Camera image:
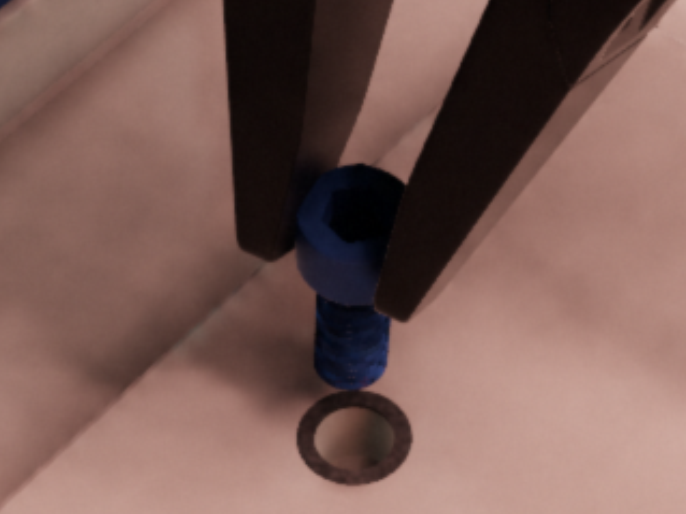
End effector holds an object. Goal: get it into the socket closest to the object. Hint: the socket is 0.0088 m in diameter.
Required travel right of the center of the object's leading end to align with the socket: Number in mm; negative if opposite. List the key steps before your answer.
Leading end at [350, 360], socket at [354, 436]
Gap along the axis ≈ 4.0 mm
Pushed straight in, it lands at [351, 381]
Its miss has a component of 1.2 px left
Scale that way ≈ 9.05 px/mm
Offset = 1.2 / 9.05 = 0.1 mm
Answer: 0.1

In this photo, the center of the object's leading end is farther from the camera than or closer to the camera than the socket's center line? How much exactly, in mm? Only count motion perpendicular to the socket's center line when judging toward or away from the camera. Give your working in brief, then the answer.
Leading end at [350, 360], socket at [354, 436]
Gap along the axis ≈ 4.0 mm
Pushed straight in, it lands at [351, 381]
Its miss has a component of 55.0 px farther from the camera
Scale that way ≈ 7.4 px/mm
Offset = 55.0 / 7.4 = 7.4 mm
Answer: Farther, 7.4 mm

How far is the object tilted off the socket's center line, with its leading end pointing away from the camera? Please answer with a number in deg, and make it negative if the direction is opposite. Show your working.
Leading end at [350, 360]
20 mm back along its center line: [355, 254]
If it were straight, that would be at [347, 247]
The difference has a component of 7.6 px closer to the camera
At about 7.45 px/mm, that's 7.6 / 7.45 = 1.0 mm
Its tail end leans asin(1.0 / 20) = 3° that way, so its leading end points farther from the camera
Answer: 3
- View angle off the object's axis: 34°
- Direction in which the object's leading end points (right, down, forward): [-0.02, 0.62, 0.79]
